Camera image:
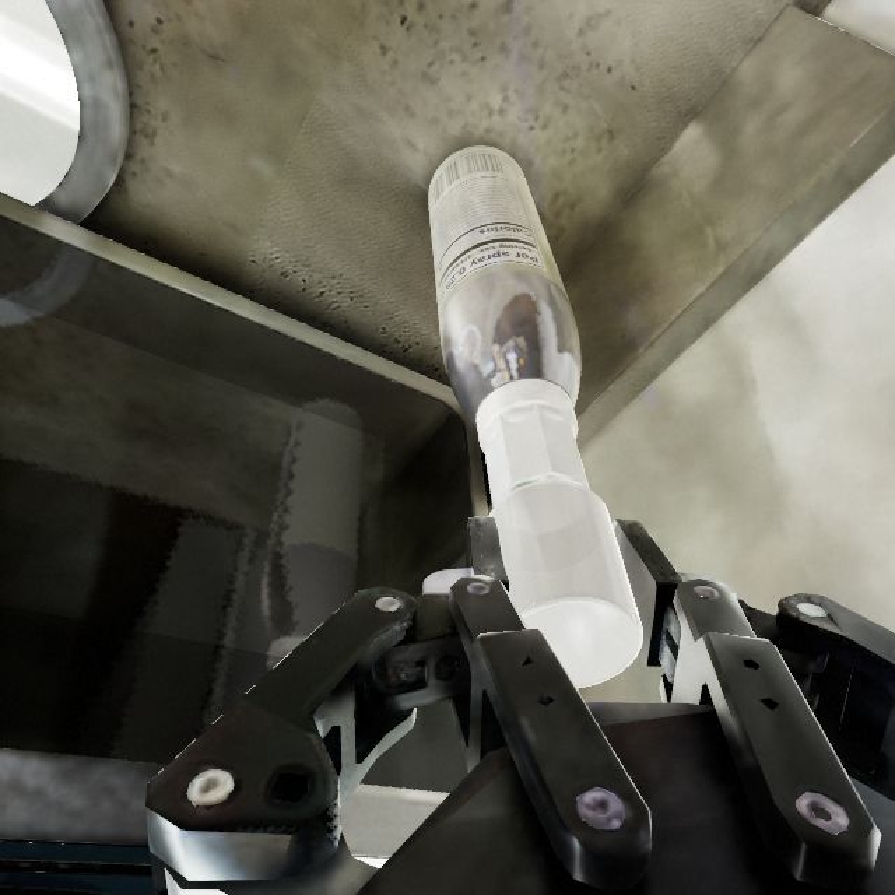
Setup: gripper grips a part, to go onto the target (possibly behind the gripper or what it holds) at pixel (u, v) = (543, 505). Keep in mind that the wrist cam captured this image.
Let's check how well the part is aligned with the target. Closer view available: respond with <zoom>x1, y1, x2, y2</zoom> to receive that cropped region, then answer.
<zoom>380, 420, 700, 740</zoom>
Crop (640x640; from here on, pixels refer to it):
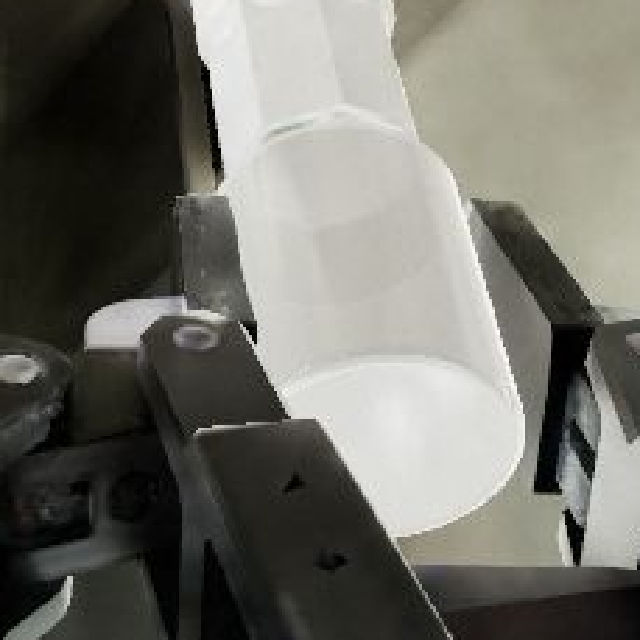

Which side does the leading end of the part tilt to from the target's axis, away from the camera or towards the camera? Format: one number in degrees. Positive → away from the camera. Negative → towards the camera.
13

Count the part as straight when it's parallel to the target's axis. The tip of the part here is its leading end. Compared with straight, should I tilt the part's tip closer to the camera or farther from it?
Closer to the camera.
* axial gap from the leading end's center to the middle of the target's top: 7.8 mm

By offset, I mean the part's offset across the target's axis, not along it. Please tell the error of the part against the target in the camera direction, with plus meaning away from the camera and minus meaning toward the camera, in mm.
+1.6 mm

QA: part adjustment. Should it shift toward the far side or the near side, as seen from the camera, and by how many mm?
Near side, 1.6 mm
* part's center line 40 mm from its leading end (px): (381, 448)
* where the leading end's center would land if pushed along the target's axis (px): (324, 178)
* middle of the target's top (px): (325, 171)
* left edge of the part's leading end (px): (212, 244)
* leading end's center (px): (333, 220)
